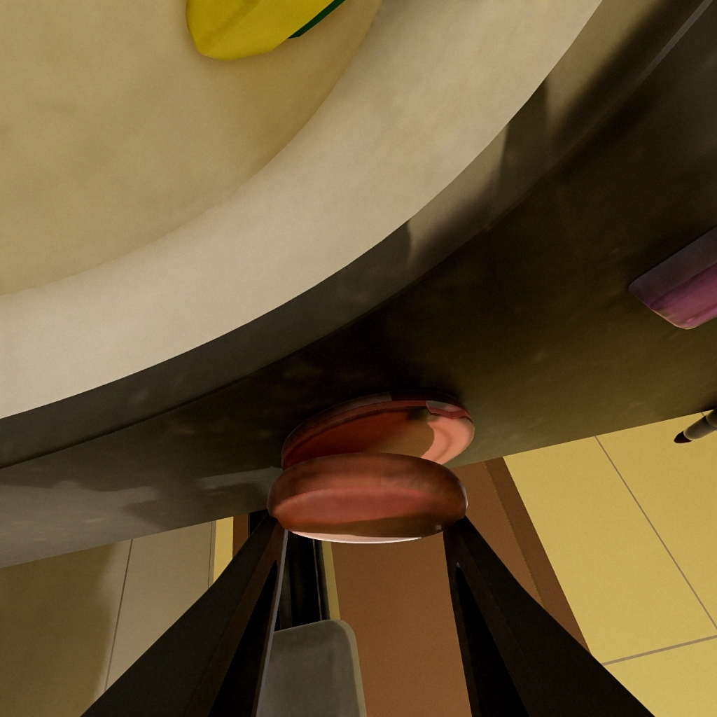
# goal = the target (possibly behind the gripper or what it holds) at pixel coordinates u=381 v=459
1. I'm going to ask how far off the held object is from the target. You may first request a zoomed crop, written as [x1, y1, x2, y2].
[150, 250, 580, 680]
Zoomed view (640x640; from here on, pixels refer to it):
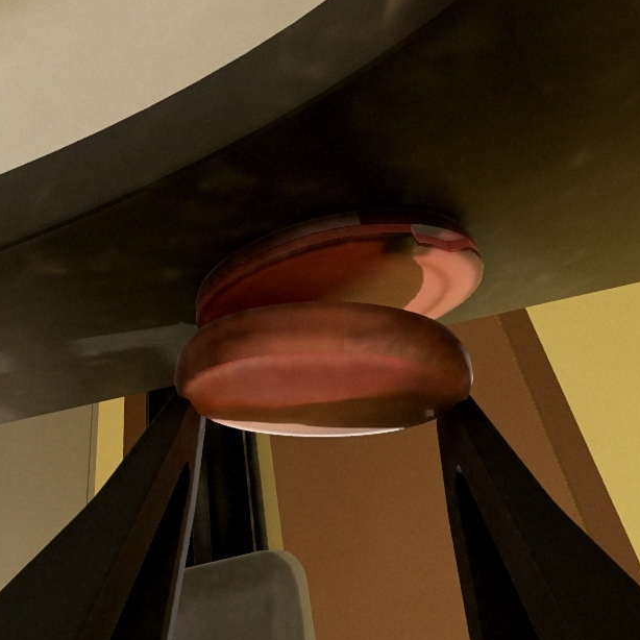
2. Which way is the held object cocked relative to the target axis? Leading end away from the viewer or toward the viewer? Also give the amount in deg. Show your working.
Leading end at (321,350)
10 mm back along its center line: (321,401)
If it were straight, that would be at (331,400)
The difference has a component of 0.8 px toward the viewer
At about 1.16 px/mm, that's 0.8 / 1.16 = 0.7 mm
Its tail end leans asin(0.7 / 10) = 4° that way, so its leading end points away from the viewer
Answer: 4 deg away
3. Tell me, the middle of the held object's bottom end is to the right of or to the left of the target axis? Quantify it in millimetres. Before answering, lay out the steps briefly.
Leading end at (321,350), target at (344,311)
Gap along the axis ≈ 8.7 mm
Pushed straight on, it lands at (313,310)
Its miss has a component of 30.0 px to the left
Scale that way ≈ 4.51 px/mm
Offset = 30.0 / 4.51 = 6.7 mm
Answer: 6.7 mm left
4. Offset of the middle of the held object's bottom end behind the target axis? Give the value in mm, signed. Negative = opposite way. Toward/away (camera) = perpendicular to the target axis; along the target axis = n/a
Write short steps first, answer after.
Leading end at (321,350), target at (344,311)
Gap along the axis ≈ 8.7 mm
Pushed straight on, it lands at (313,310)
Its miss has a component of 8.4 px toward the viewer
Scale that way ≈ 1.62 px/mm
Offset = 8.4 / 1.62 = 5.2 mm
Answer: -5.2
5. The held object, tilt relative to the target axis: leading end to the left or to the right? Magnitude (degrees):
11 deg right
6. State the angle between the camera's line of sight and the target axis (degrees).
70
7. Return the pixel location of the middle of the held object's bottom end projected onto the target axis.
(353,350)
